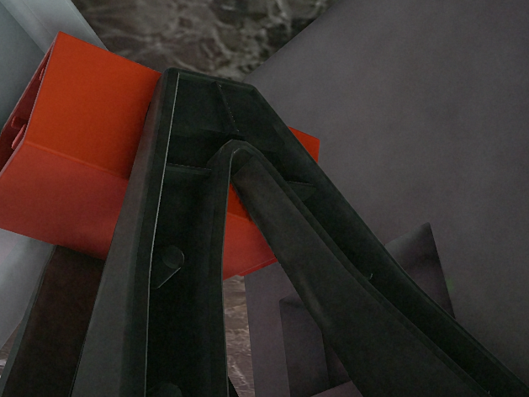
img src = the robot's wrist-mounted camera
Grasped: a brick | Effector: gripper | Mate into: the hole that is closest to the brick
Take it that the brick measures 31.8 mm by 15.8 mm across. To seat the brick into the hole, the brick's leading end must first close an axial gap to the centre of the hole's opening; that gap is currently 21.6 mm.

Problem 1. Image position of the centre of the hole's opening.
(357, 316)
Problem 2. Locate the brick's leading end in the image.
(282, 230)
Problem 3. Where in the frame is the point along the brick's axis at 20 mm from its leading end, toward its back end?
(165, 189)
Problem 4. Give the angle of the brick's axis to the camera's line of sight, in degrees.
63
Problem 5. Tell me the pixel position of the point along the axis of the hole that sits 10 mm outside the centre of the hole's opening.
(316, 303)
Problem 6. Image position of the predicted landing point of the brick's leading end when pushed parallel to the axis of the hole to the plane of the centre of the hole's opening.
(373, 264)
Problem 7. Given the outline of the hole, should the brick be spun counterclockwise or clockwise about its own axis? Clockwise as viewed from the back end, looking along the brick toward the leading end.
counterclockwise
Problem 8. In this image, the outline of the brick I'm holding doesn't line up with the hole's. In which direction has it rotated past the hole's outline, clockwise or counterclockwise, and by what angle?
Clockwise, 14°.
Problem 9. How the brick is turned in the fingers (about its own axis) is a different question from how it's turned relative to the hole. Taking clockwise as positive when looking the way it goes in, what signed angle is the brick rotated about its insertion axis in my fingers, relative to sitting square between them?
14°
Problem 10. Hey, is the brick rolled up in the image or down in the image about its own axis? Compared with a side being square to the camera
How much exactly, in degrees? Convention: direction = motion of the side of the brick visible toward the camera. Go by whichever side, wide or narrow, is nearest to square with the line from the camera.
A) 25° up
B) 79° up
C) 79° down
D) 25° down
A
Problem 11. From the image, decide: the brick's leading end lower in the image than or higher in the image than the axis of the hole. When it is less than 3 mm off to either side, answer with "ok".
higher
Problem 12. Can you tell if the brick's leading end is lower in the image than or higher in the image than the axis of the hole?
higher
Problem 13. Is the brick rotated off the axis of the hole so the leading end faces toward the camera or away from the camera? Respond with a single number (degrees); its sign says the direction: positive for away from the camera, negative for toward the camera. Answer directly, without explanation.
-13
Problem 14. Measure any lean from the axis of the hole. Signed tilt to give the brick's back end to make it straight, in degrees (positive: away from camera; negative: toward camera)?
-13°
